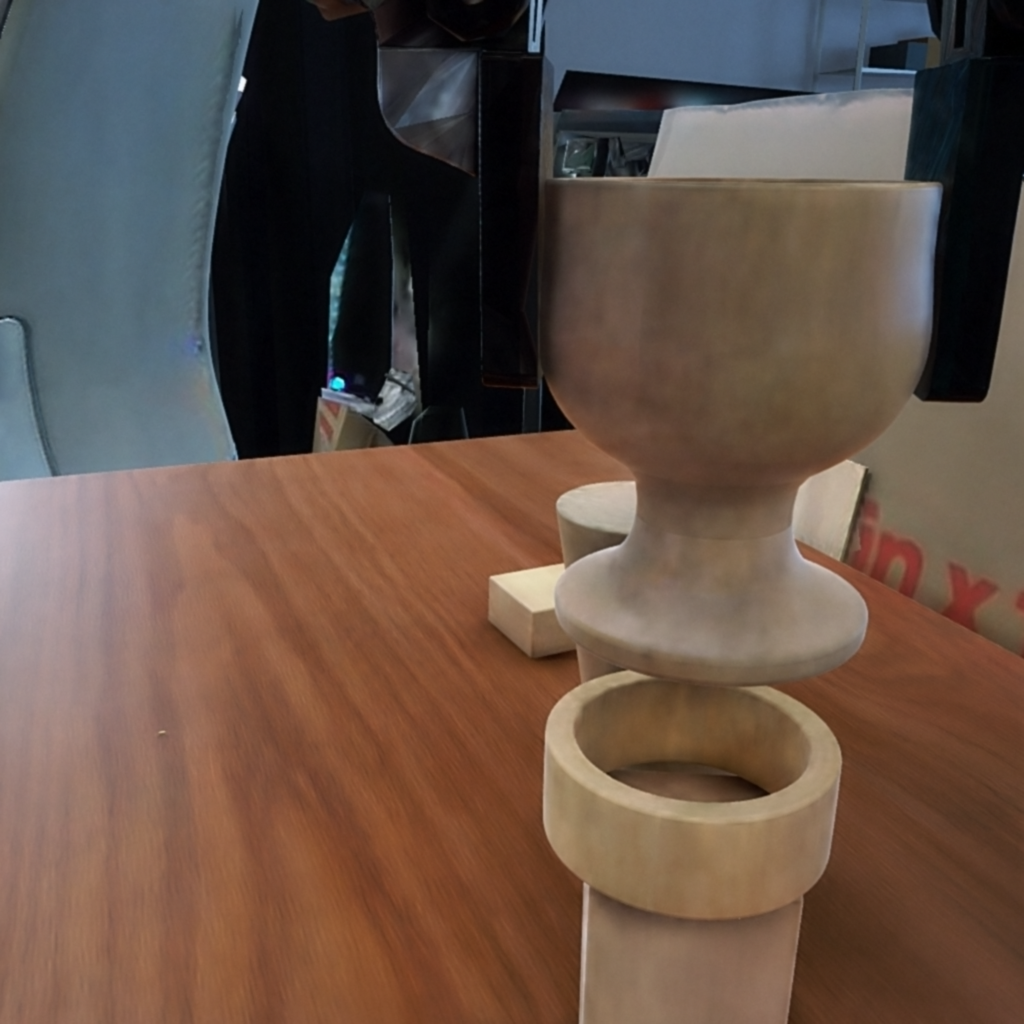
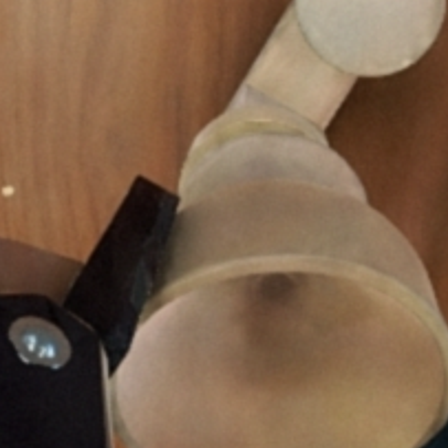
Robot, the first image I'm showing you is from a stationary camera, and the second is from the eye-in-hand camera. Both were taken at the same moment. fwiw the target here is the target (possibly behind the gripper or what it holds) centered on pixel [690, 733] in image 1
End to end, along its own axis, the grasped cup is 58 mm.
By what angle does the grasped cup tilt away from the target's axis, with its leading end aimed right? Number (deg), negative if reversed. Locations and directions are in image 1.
1

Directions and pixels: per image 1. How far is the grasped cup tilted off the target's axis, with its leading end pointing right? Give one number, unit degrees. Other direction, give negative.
1

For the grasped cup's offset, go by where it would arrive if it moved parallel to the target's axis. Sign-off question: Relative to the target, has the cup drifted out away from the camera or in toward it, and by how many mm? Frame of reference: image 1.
Out away from the camera, 3 mm
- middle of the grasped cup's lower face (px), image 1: (705, 619)
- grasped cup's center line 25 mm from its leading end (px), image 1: (718, 442)
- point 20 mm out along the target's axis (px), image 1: (700, 601)
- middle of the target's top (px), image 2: (259, 199)
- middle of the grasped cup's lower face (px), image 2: (272, 220)
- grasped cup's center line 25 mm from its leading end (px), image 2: (274, 281)
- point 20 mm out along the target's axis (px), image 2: (260, 237)
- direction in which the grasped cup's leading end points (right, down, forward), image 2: [0.01, -0.21, 0.98]
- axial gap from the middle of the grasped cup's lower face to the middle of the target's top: 0.016 m
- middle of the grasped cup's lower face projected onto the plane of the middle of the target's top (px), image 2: (270, 192)
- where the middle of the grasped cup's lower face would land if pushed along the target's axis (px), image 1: (697, 722)

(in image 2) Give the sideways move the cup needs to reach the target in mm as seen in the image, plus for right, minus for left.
-3 mm

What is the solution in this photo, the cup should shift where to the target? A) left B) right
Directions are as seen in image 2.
A
